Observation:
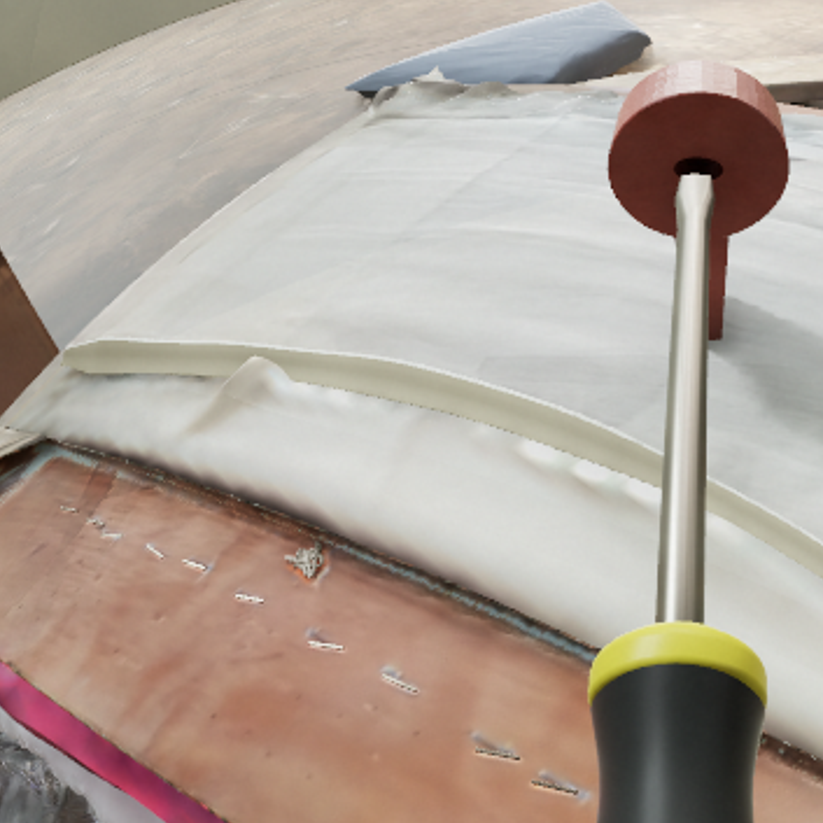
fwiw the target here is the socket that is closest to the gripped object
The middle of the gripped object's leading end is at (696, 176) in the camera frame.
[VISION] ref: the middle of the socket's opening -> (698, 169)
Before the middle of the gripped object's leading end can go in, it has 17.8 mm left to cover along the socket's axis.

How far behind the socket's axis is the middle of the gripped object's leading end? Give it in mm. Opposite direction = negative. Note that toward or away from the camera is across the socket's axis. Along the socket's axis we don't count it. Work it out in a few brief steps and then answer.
Leading end at (696, 176), socket at (698, 169)
Gap along the axis ≈ 17.8 mm
Pushed straight in, it lands at (696, 152)
Its miss has a component of 17.2 px toward the viewer
Scale that way ≈ 3.01 px/mm
Offset = 17.2 / 3.01 = 5.7 mm
=> -5.7
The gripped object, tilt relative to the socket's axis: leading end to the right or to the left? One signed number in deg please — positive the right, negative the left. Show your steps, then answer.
Leading end at (696, 176)
50 mm back along its center line: (691, 271)
If it were straight, that would be at (693, 264)
The difference has a component of 1.6 px to the left
At about 4.69 px/mm, that's 1.6 / 4.69 = 0.3 mm
Its back end leans asin(0.3 / 50) = 0° that way
=> 0
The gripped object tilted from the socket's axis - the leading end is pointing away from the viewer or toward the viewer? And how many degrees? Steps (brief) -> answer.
Leading end at (696, 176)
50 mm back along its center line: (691, 271)
If it were straight, that would be at (693, 264)
The difference has a component of 7.3 px away from the viewer
At about 3.71 px/mm, that's 7.3 / 3.71 = 2.0 mm
Its back end leans asin(2.0 / 50) = 2° that way, so its leading end points toward the viewer
=> 2 deg toward
